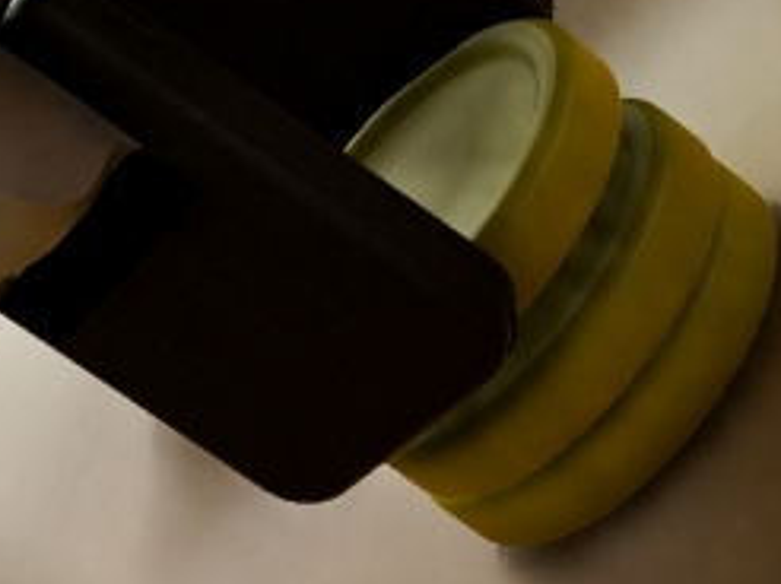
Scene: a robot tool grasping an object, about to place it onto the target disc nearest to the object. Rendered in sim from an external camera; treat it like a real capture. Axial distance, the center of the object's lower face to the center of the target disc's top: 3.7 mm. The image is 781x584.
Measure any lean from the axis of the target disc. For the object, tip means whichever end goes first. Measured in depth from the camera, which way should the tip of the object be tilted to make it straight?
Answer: Toward the camera

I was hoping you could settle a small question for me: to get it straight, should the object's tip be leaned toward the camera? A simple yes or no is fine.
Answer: Yes
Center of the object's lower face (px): (460, 237)
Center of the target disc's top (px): (500, 271)
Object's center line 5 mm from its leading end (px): (408, 197)
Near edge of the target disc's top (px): (573, 326)
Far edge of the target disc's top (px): (442, 227)
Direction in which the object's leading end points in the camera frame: [0.78, 0.59, 0.21]
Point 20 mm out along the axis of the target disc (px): (279, 107)
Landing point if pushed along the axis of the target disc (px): (500, 268)
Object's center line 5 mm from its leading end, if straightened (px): (405, 197)
